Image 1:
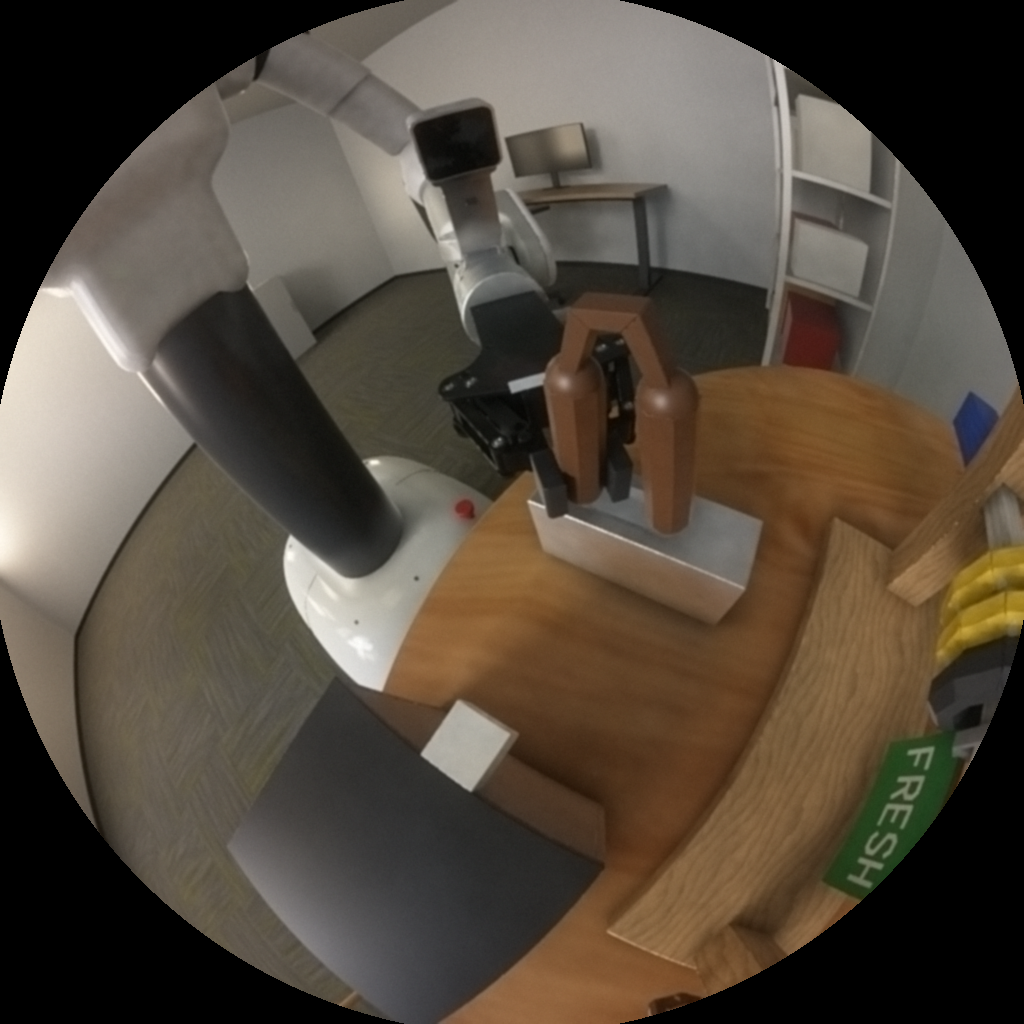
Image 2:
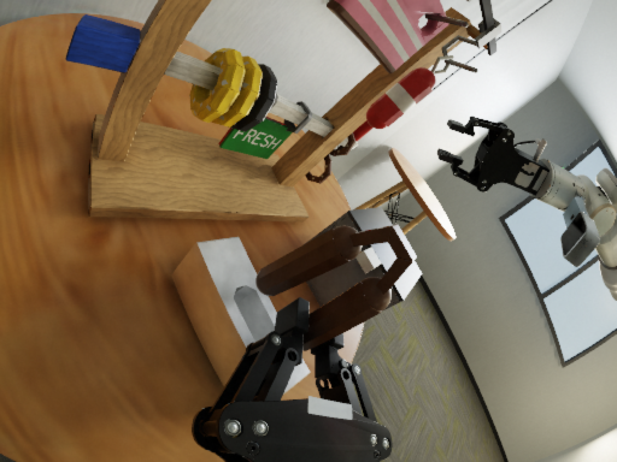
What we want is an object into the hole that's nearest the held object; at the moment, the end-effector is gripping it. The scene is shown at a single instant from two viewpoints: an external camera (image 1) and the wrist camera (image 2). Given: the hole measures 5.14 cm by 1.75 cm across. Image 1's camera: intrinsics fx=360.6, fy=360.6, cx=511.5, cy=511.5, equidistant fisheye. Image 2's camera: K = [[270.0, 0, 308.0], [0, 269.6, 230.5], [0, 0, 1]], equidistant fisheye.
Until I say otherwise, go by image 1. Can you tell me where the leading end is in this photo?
(624, 510)
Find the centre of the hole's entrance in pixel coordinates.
(624, 502)
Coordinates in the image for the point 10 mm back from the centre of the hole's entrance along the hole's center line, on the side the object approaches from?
(625, 487)
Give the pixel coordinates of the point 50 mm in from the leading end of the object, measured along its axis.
(621, 407)
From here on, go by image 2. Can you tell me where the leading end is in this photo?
(275, 313)
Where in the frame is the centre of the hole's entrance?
(262, 327)
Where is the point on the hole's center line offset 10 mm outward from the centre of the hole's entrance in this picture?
(272, 321)
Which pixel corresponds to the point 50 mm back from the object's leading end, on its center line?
(346, 276)
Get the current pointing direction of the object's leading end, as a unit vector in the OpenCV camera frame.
[-0.70, 0.51, 0.50]
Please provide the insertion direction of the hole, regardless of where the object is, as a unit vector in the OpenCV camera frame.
[-0.67, 0.53, 0.52]
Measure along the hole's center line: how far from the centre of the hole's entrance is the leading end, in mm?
6.8 mm
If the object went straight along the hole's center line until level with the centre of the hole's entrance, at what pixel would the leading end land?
(268, 317)
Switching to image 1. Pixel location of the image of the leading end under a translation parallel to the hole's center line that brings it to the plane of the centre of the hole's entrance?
(624, 520)
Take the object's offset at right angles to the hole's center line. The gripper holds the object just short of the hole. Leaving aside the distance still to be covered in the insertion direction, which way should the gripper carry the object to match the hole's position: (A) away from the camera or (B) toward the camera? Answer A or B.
A
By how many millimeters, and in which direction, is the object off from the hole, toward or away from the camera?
8.4 mm toward the camera
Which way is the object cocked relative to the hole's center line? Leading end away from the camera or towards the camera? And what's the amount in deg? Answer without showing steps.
Away, 1 degree
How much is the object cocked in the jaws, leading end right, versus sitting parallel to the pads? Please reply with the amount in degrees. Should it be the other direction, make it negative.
3
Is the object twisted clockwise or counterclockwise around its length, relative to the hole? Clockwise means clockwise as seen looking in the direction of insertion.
Counterclockwise
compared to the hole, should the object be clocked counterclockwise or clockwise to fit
clockwise
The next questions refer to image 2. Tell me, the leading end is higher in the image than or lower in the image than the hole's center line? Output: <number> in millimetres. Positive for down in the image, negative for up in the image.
-3.0
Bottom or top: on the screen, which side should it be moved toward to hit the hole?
bottom
